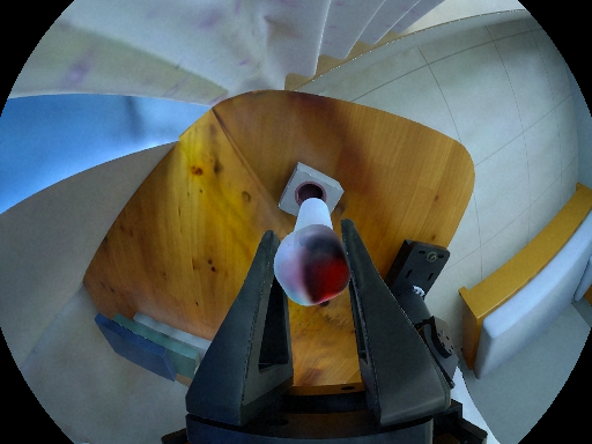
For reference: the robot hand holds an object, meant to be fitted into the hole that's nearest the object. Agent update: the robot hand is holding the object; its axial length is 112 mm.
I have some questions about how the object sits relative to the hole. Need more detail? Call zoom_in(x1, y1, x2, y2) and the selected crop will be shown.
zoom_in(250, 140, 400, 290)
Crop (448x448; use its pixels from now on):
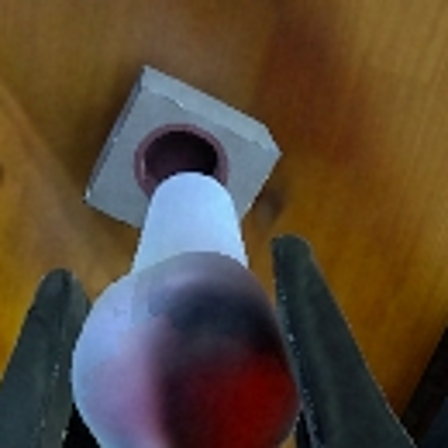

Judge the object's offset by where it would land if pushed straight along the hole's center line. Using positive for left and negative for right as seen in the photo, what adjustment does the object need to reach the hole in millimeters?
+2.2 mm

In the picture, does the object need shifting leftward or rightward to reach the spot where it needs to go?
It needs shifting leftward.

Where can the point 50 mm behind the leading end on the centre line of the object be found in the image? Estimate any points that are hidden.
(193, 268)

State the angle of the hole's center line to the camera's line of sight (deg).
19.5 degrees

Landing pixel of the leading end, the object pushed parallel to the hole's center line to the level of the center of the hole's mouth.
(189, 181)

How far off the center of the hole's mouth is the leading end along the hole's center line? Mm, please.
Can't tell exactly at this size: probably 9 to 31 mm. A closer look would settle it.

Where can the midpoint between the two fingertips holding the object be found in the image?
(176, 272)

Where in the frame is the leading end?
(192, 212)

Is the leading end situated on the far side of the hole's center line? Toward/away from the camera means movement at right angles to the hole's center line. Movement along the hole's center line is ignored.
yes

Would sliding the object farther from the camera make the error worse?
Yes

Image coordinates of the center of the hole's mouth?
(181, 167)

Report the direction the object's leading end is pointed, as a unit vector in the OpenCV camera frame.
[0.08, -0.29, 0.96]

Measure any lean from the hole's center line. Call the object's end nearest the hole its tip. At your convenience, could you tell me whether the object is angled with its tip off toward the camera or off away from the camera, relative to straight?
Away

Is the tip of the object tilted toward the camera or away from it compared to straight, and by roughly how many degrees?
Away from the camera, 9.7°
